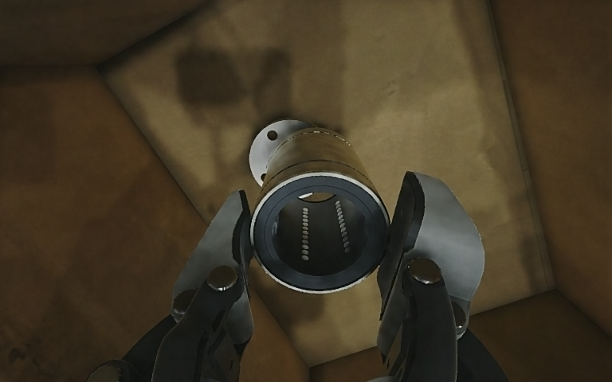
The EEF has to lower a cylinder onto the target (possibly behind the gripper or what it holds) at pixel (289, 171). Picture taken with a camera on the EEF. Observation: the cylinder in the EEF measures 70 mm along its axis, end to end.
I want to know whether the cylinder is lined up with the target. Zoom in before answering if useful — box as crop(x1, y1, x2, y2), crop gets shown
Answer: crop(200, 40, 390, 230)
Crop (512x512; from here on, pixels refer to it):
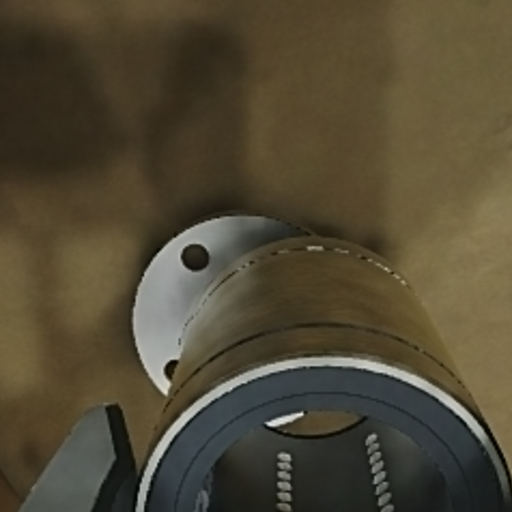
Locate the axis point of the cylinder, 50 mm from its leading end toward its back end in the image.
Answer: x=318, y=465
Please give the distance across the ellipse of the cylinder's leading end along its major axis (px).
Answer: 245 px
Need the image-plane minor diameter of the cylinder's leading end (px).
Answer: 229 px
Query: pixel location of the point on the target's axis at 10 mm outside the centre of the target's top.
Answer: x=239, y=372
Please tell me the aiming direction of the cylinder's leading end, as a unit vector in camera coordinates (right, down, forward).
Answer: [0.00, -0.39, 0.92]
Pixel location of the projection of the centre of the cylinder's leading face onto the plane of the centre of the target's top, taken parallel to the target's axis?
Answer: x=308, y=341
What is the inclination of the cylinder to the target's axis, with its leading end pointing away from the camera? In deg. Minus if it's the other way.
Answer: 1
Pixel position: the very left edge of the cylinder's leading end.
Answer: x=187, y=353
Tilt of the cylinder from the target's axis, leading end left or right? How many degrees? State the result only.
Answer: 0 deg
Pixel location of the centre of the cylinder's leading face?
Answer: x=310, y=357
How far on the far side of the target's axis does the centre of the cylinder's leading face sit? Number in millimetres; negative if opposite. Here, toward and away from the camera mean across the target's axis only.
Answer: -4
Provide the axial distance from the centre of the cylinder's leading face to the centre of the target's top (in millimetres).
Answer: 10 mm
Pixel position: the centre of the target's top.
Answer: x=242, y=355
